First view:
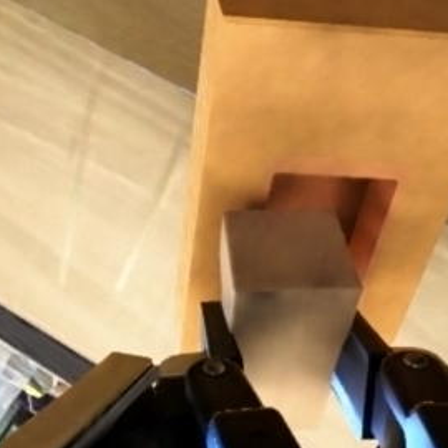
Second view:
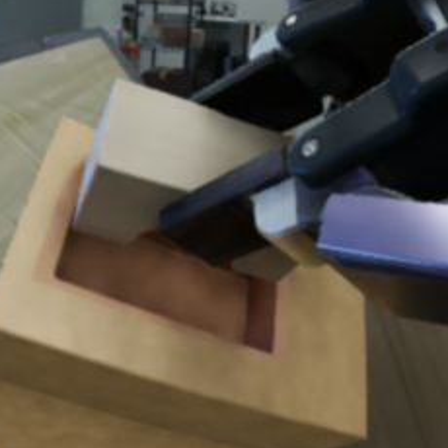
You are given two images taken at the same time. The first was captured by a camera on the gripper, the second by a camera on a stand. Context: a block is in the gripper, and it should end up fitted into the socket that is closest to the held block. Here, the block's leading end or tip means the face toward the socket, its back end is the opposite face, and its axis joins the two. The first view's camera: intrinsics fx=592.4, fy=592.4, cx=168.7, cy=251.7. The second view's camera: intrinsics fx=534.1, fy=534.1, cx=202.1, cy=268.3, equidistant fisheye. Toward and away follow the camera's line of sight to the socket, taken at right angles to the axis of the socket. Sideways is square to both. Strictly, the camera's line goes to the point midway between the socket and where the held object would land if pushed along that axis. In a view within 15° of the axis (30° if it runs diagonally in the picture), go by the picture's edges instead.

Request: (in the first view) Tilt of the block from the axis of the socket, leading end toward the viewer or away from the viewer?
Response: Toward
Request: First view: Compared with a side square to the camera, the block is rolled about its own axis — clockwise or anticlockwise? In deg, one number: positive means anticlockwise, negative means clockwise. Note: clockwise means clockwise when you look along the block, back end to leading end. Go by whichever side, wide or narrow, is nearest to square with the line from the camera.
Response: -14
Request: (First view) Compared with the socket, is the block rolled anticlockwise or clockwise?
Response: Anticlockwise
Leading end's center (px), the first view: [265, 289]
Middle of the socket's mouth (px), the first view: [309, 272]
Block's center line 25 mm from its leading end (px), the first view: [280, 358]
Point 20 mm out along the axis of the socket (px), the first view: [324, 318]
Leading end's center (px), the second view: [184, 214]
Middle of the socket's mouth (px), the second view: [179, 265]
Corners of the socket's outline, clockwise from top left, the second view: [85, 175], [278, 257], [273, 355], [52, 277]
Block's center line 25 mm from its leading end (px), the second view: [220, 163]
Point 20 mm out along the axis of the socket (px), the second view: [214, 231]
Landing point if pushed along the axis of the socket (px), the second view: [176, 224]
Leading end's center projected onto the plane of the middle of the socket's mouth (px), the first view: [263, 277]
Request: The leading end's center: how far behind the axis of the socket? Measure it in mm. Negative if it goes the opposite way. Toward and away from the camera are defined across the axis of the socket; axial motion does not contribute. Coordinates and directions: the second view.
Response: 10.4
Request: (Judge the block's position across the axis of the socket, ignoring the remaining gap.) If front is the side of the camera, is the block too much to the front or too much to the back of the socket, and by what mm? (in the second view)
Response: Too much to the back, 10.4 mm.
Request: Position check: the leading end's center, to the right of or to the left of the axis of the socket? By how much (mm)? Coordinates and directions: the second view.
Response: Left, 8.9 mm
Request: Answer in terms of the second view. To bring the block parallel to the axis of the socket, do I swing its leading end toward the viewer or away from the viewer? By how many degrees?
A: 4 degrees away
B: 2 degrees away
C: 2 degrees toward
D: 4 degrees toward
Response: D
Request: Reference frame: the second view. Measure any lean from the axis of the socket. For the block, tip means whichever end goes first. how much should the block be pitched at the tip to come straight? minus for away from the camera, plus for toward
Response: +4°
